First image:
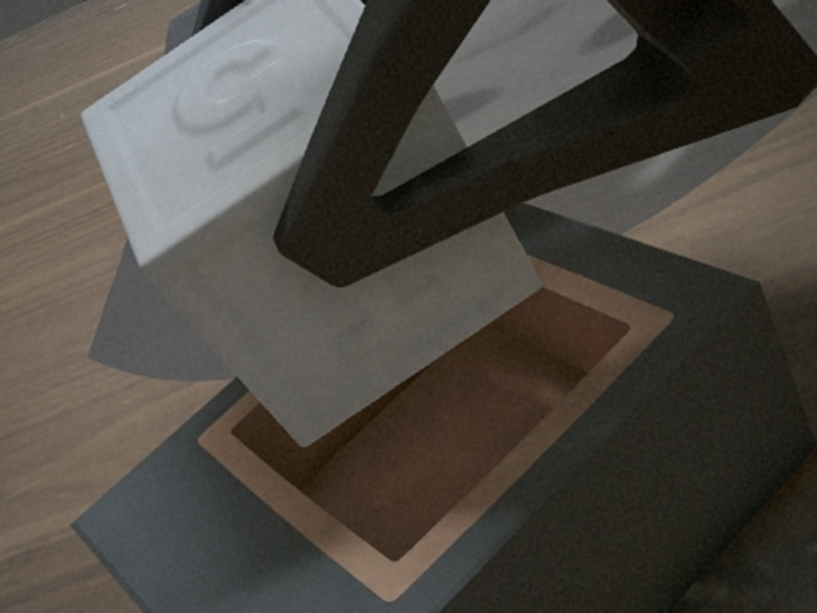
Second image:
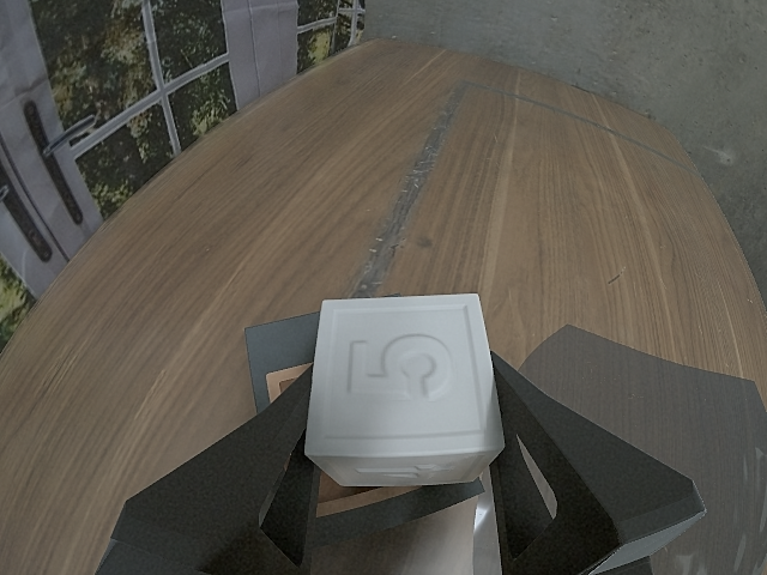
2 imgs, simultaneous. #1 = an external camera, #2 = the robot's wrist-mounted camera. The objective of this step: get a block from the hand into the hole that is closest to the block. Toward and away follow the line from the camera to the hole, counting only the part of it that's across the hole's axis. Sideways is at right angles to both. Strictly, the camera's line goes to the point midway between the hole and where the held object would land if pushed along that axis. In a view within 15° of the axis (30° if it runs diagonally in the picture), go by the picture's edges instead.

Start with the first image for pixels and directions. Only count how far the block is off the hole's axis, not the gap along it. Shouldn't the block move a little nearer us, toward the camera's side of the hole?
Yes

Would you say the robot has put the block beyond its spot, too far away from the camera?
Yes

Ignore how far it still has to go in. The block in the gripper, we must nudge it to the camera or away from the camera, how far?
To the camera, 19.7 mm.

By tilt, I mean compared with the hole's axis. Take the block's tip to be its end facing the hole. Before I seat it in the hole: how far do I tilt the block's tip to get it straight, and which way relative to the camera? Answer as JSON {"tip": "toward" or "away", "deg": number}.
{"tip": "toward", "deg": 7.8}

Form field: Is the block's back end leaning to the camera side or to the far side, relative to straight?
The back end leans 7.8° to the camera side.

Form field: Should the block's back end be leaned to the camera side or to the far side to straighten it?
The back end should be leaned 7.8° to the far side.

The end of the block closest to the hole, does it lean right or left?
It leans right.

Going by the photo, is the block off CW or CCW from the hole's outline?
It's off 18.4° CW.

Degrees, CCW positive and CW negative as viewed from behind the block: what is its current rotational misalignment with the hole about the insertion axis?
-18.4°
